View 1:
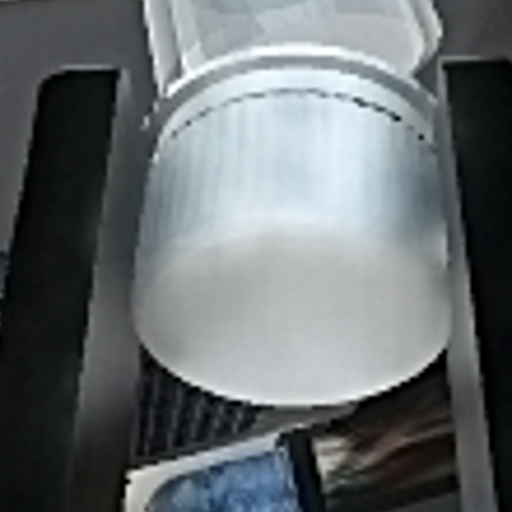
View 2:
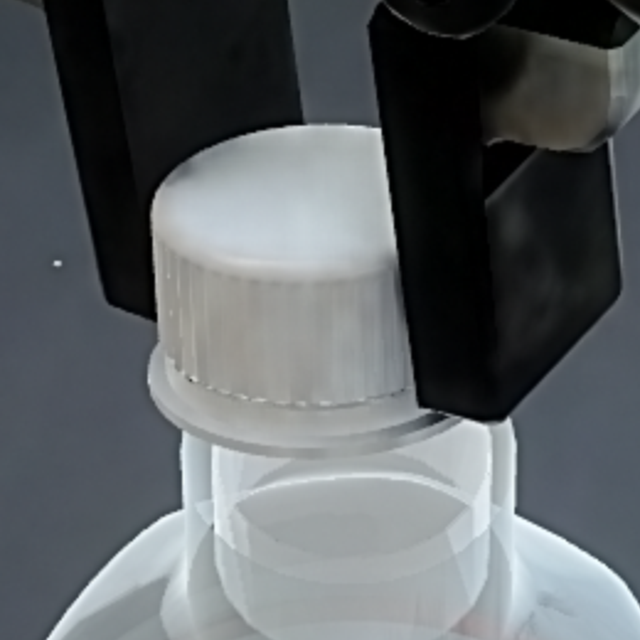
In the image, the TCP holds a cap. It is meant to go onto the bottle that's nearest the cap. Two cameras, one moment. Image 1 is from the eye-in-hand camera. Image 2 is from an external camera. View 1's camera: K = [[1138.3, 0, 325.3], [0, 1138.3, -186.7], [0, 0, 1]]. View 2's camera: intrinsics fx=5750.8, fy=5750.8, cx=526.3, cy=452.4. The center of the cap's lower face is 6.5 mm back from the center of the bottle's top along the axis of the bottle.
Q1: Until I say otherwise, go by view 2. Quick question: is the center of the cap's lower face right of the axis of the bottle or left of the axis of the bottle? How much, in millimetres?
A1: left, 2 mm
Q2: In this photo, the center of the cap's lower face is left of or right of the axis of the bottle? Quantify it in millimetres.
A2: left, 2 mm
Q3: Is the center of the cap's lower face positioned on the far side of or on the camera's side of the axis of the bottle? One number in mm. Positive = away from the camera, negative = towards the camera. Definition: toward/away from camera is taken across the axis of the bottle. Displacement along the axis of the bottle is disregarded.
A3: 2
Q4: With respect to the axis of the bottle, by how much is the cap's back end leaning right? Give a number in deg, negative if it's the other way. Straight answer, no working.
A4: -2.4
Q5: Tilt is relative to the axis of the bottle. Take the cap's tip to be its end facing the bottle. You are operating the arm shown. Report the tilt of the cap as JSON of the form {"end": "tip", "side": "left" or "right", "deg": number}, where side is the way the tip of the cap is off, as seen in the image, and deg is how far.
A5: {"end": "tip", "side": "right", "deg": 2.4}
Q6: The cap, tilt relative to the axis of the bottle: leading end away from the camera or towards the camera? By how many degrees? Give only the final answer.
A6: towards, 22.2°
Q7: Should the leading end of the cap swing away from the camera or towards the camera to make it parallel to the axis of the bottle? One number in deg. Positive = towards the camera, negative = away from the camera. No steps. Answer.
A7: -22.2
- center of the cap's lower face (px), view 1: (297, 150)
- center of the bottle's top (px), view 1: (310, 77)
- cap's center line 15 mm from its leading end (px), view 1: (295, 307)
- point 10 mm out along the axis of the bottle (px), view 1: (338, 181)
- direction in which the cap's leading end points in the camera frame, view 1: [-0.01, -0.57, 0.82]
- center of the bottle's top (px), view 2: (352, 447)
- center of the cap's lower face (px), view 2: (324, 379)
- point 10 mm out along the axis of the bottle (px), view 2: (353, 367)
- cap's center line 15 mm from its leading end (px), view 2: (315, 207)
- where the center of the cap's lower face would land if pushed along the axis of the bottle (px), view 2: (324, 430)
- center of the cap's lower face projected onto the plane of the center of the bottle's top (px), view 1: (280, 83)
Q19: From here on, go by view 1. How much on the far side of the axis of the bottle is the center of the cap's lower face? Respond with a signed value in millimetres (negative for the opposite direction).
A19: 0
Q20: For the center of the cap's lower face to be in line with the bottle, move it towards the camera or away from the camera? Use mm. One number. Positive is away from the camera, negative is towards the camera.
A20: 0
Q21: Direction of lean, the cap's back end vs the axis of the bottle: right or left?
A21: left
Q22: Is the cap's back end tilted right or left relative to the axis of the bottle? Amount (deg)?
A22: left, 12.0°
